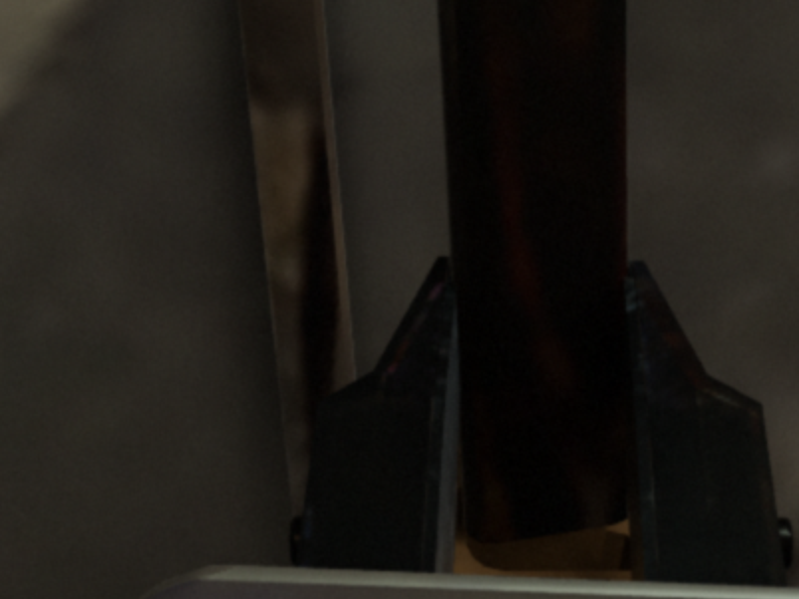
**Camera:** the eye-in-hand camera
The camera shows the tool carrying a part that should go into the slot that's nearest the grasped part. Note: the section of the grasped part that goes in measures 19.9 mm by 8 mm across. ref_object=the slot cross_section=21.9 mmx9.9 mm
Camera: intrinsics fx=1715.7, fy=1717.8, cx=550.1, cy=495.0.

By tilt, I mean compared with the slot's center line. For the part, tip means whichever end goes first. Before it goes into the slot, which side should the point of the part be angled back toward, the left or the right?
It should be angled back toward the left.

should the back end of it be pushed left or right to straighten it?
right

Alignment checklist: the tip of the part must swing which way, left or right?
left

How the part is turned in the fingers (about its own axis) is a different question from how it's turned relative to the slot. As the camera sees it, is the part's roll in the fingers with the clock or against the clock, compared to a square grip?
against the clock

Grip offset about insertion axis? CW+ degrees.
-17°

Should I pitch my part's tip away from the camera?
No.

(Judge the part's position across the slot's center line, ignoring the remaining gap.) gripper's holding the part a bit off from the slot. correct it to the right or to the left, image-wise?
to the right

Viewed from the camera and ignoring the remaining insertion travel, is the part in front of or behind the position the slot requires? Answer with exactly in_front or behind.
behind

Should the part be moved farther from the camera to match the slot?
No
